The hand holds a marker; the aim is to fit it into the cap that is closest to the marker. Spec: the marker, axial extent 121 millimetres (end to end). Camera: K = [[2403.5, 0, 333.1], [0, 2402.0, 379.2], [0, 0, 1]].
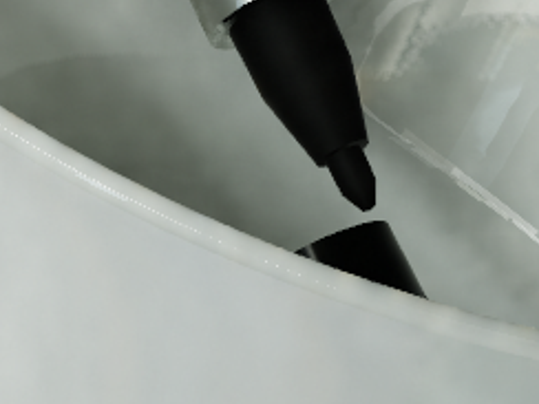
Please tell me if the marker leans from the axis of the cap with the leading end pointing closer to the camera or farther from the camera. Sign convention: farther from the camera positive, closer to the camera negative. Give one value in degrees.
0

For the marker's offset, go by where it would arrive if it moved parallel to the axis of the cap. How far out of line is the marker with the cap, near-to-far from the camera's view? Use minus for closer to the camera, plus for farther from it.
-2 mm

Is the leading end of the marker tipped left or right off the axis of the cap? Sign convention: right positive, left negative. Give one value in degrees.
0

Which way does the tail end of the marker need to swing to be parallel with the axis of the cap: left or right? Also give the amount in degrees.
0°

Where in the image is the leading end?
(370, 210)

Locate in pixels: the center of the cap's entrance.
(322, 254)

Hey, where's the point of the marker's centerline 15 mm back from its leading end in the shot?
(310, 85)

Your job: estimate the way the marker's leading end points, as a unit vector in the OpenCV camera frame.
[0.42, 0.89, -0.16]

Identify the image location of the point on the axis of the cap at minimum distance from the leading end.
(315, 240)

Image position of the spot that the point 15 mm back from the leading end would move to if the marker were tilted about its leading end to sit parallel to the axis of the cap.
(310, 84)

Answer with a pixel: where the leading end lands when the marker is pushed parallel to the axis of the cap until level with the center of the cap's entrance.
(376, 224)
